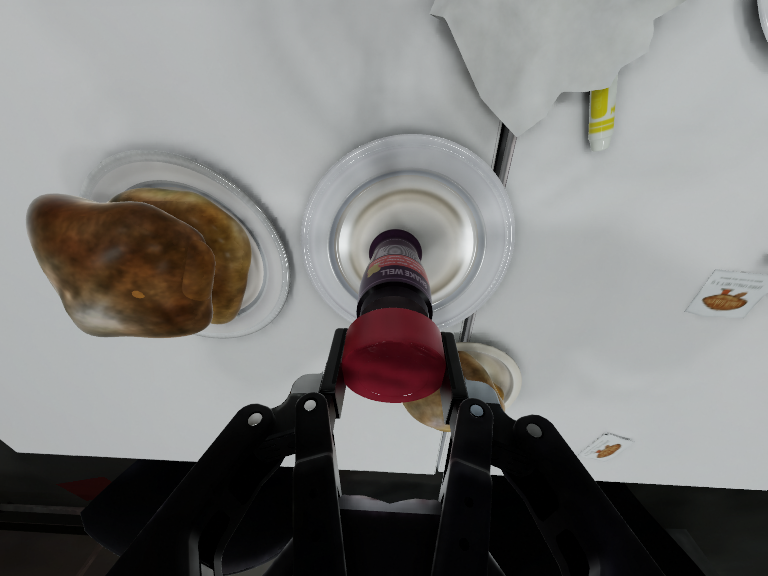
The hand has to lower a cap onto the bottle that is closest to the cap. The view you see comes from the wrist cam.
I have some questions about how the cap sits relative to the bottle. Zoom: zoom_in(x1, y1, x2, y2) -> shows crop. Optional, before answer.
zoom_in(300, 260, 450, 410)
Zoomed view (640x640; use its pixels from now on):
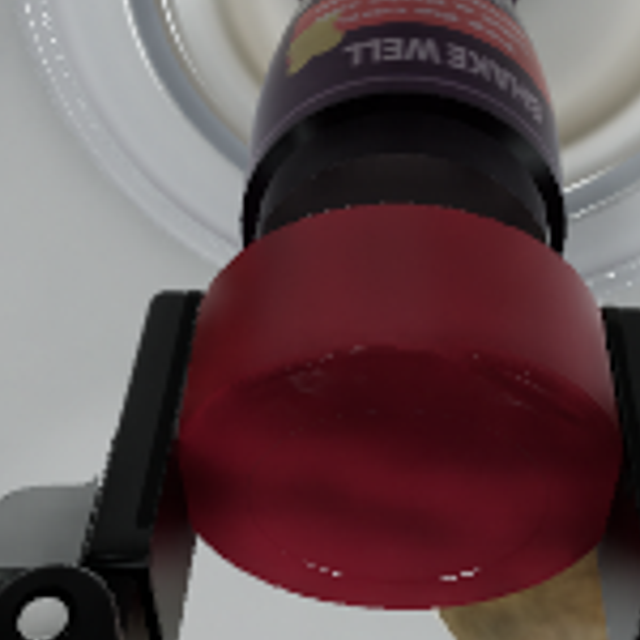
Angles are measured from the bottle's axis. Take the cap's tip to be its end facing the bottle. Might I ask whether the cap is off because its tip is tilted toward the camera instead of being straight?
Yes
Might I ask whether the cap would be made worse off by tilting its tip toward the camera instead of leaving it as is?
Yes
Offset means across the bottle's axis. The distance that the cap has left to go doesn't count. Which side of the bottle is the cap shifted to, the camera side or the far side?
The camera side, 5 mm.
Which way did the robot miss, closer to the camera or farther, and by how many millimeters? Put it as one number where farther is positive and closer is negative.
-5 mm
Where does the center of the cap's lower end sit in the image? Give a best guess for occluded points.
(398, 350)
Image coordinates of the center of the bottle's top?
(401, 283)
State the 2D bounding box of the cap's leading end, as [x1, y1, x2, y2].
[195, 201, 603, 469]
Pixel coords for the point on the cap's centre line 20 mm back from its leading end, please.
(397, 495)
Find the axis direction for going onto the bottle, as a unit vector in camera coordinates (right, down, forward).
[0.04, -0.51, 0.86]
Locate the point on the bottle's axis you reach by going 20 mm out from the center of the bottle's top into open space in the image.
(399, 385)
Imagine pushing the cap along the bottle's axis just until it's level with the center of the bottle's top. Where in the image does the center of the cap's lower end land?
(399, 253)
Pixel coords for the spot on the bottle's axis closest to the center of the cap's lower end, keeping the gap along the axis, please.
(399, 381)
